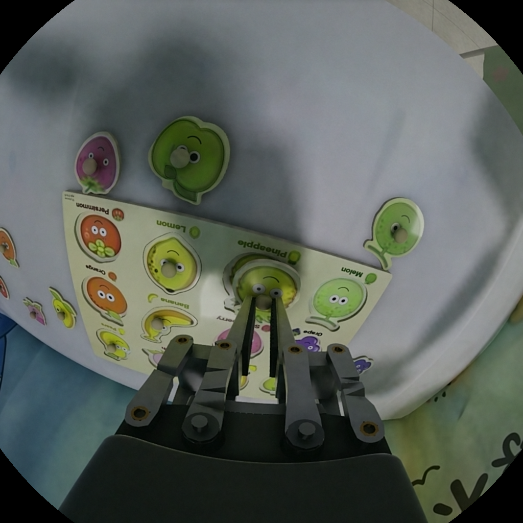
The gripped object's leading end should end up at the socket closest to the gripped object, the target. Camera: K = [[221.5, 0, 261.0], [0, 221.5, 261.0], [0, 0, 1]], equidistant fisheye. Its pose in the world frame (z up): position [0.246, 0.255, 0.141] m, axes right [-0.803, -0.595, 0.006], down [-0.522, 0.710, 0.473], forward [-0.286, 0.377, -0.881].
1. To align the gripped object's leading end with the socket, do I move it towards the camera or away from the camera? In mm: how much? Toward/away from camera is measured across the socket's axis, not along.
away, 2.1 mm
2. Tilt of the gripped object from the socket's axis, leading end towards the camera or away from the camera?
towards
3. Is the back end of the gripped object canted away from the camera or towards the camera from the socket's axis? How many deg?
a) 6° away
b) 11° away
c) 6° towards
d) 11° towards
a
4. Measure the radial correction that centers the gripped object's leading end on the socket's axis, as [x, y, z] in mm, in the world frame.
[6.2, 7.1, 0.0]
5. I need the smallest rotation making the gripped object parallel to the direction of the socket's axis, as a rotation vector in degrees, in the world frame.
[7, 0, 0]
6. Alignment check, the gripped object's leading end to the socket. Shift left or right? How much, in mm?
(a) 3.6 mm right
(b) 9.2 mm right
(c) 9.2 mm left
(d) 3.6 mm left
c
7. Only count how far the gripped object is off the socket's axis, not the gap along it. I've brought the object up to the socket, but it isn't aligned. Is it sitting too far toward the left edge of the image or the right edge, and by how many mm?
The right edge, 9.2 mm
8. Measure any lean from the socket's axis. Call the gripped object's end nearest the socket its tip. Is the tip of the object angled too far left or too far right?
Too far right
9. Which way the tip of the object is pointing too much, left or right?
It points too much to the right.
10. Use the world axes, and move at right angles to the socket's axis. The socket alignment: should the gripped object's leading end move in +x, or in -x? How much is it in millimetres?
+x, 6.2 mm
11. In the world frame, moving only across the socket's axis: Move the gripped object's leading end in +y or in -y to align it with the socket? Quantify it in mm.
+y, 7.1 mm
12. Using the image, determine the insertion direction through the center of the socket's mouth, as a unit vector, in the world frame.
[0.00, 0.00, -1.00]
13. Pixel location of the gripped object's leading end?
(264, 294)
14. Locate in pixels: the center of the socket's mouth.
(253, 289)
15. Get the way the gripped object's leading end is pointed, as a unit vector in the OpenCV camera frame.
[0.06, -0.55, 0.83]
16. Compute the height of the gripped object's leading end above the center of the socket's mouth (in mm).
9.8 mm
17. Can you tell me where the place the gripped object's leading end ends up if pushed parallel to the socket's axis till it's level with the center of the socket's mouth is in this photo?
(264, 287)
